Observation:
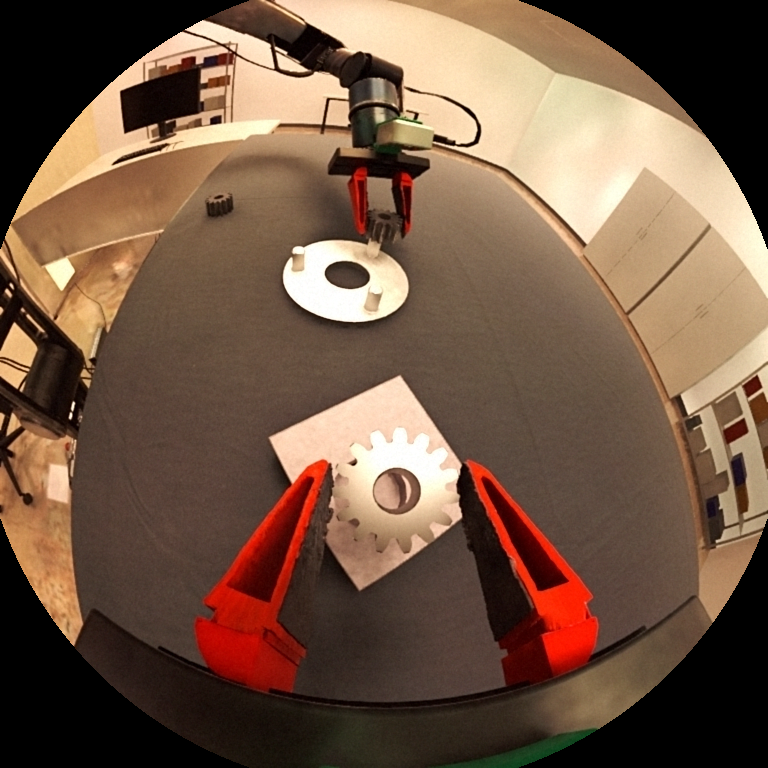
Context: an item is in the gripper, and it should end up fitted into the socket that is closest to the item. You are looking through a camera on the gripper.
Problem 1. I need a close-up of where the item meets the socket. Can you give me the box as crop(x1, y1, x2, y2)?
crop(290, 400, 490, 600)
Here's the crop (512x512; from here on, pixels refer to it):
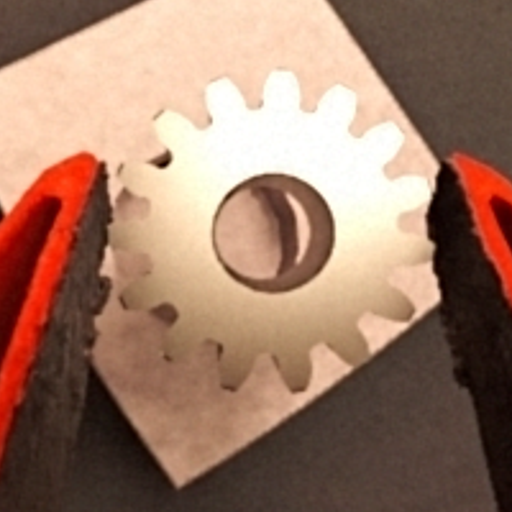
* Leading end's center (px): (261, 232)
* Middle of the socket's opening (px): (206, 236)
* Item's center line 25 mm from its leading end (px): (273, 232)
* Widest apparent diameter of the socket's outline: 191 px
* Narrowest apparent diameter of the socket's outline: 184 px
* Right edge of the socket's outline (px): (299, 238)
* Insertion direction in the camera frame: [-0.23, 0.47, 0.85]
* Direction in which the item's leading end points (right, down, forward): [-0.03, 0.37, 0.93]
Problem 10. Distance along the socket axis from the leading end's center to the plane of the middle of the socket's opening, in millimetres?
Can't tell exactly when looking along the axis: roughly 42 to 60 mm. A side view would help.
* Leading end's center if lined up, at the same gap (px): (269, 198)
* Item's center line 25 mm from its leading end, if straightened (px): (312, 208)
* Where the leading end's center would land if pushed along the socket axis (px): (200, 260)
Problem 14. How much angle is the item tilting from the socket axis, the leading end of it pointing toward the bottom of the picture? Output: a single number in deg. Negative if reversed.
-7
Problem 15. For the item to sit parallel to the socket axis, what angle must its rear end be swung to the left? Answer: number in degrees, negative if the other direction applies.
-11
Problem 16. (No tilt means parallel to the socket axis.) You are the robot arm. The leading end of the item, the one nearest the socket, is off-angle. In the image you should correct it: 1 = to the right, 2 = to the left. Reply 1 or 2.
2
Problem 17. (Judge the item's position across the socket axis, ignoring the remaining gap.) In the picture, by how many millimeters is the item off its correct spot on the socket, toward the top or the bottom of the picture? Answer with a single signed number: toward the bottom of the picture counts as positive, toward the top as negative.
+5.8 mm
